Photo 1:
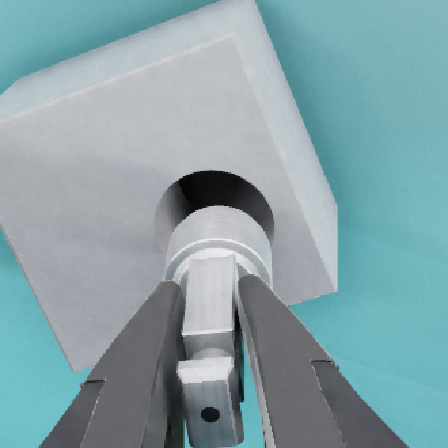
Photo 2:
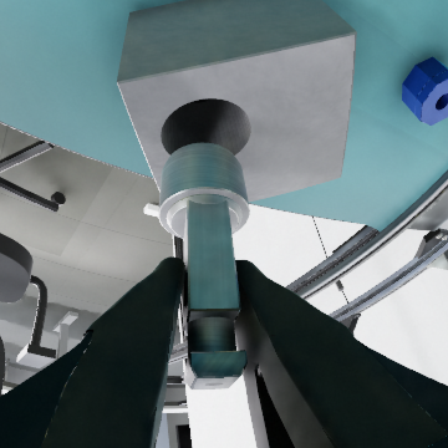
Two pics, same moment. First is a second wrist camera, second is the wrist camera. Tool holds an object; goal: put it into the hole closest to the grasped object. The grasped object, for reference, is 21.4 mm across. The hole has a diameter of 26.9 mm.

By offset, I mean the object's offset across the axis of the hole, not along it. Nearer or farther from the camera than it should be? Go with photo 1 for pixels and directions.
nearer
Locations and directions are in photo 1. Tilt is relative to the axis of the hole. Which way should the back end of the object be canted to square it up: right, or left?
It should be canted left.
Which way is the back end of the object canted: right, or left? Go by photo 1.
It's canted right.
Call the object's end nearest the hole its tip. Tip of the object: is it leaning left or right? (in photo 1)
Left.
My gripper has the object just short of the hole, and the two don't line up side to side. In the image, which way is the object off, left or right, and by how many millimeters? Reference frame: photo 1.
Right, 2.3 mm
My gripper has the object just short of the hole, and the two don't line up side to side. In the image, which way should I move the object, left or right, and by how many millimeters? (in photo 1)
Left, 2.3 mm
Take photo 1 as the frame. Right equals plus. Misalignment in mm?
2.3 mm
